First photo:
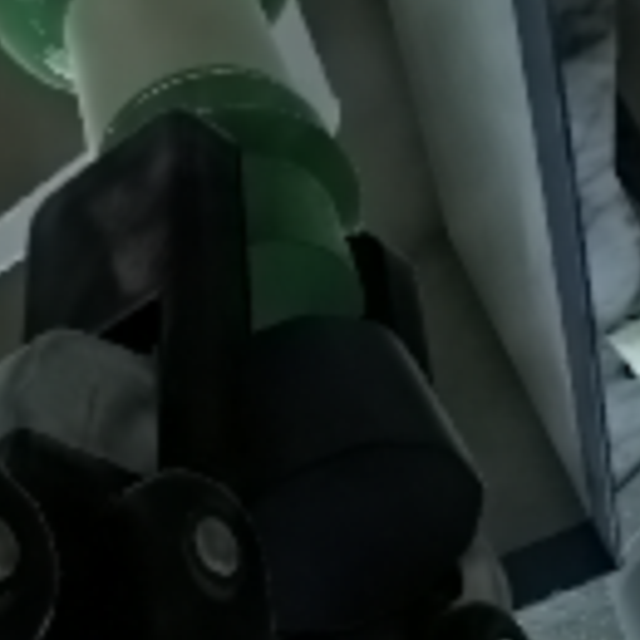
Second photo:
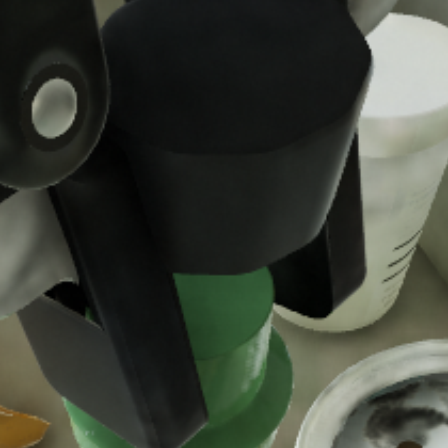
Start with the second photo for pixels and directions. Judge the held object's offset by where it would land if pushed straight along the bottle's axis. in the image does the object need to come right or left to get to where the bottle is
left
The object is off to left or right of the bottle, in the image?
Right
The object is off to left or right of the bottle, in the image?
Right
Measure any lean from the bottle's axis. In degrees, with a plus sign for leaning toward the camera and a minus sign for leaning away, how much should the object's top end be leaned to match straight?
-4°
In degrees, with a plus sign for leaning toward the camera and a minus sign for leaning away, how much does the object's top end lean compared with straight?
+4°
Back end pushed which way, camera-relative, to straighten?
Away from the camera.
